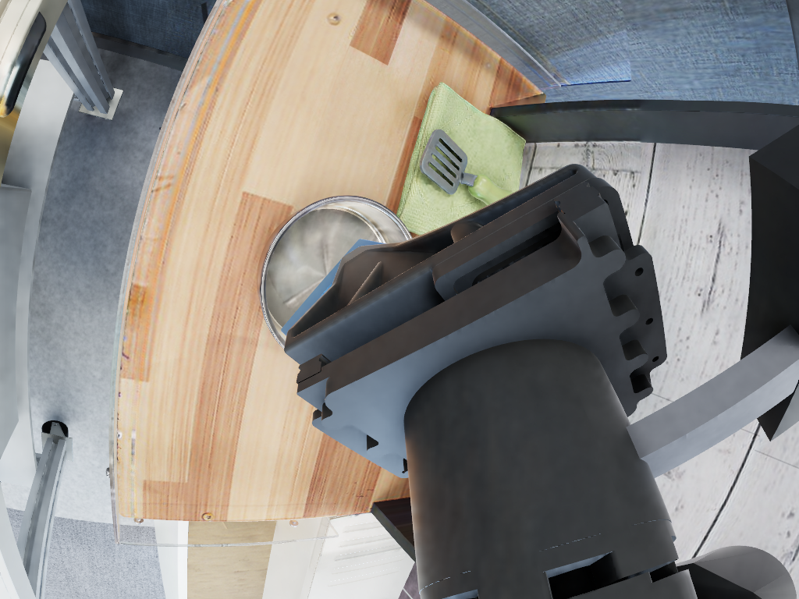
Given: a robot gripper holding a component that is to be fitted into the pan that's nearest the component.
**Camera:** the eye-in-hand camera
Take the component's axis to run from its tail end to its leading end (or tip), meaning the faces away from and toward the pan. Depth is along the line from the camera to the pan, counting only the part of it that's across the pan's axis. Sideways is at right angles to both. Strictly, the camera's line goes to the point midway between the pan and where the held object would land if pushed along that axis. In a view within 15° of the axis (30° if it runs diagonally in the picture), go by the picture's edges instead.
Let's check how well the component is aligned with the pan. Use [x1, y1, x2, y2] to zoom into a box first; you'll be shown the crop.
[150, 110, 490, 450]
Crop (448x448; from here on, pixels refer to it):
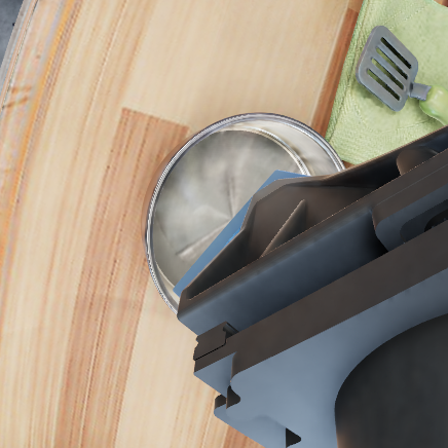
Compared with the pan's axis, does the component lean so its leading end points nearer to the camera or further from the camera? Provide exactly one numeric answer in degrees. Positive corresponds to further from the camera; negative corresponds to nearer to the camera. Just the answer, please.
-1
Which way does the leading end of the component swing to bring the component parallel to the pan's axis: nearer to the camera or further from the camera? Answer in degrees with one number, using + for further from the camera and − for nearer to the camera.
1
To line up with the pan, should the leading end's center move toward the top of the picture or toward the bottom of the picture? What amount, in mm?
Up, 10 mm
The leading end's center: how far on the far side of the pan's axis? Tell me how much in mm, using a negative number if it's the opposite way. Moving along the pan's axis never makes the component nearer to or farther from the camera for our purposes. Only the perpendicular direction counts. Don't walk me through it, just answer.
-10
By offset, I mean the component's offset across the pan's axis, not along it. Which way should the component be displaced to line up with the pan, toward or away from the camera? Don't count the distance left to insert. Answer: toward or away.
away
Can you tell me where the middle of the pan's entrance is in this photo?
(261, 231)
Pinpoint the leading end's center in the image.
(249, 252)
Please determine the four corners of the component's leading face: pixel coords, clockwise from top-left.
(275, 168), (320, 219), (224, 334), (170, 289)
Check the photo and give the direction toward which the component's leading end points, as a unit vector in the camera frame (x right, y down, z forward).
[-0.56, -0.22, 0.80]
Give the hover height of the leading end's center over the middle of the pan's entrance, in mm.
18 mm
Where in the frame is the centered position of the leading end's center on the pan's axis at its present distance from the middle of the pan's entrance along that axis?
(280, 239)
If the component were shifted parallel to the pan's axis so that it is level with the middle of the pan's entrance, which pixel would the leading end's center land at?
(231, 242)
